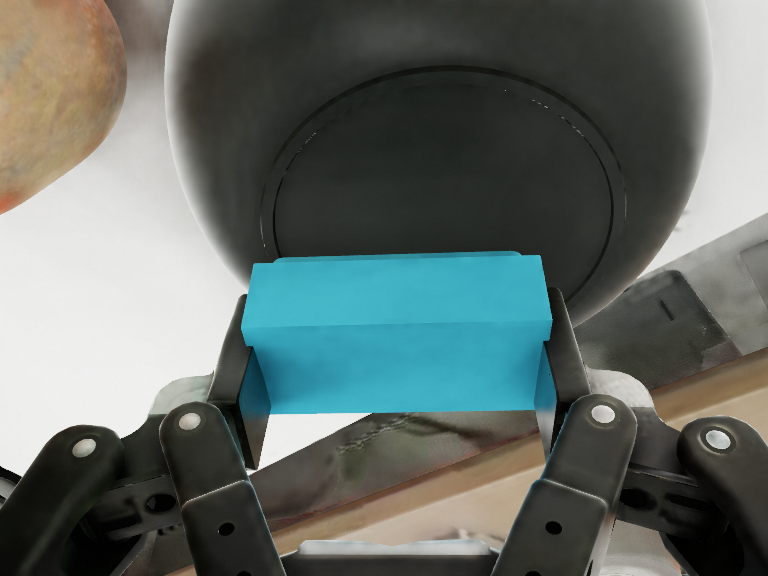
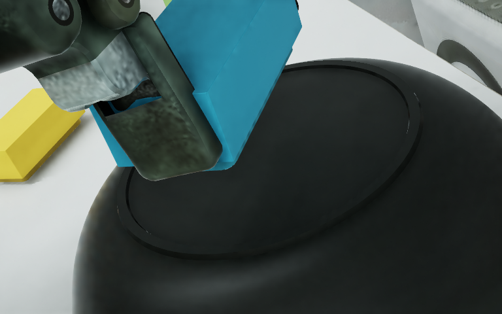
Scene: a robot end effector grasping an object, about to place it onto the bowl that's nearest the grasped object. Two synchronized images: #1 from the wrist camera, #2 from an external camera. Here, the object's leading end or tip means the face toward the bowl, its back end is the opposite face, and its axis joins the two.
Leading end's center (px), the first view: [398, 292]
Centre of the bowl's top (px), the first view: [441, 234]
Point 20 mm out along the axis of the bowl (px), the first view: [444, 286]
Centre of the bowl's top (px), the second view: [263, 145]
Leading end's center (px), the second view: [223, 105]
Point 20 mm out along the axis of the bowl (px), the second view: [241, 90]
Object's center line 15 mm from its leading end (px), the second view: [205, 58]
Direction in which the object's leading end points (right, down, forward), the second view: [0.29, 0.79, 0.55]
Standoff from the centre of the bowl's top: 22.5 mm
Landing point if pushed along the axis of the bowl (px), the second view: [249, 169]
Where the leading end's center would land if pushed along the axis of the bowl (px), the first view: [398, 233]

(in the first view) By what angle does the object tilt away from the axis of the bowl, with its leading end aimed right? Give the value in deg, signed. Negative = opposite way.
0

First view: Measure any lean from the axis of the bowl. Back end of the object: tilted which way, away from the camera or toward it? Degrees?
Away from the camera, 2°

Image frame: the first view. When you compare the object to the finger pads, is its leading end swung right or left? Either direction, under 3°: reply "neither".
neither

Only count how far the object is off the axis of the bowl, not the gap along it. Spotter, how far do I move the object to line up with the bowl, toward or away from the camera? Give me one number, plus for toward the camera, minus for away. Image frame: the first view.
-0.8 mm

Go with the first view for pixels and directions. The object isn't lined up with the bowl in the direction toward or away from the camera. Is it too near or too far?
Too near

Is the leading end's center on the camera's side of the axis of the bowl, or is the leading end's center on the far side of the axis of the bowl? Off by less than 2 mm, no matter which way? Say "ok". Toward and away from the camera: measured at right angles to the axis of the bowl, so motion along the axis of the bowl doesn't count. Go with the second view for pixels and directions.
Camera's side

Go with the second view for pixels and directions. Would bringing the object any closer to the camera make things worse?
Yes
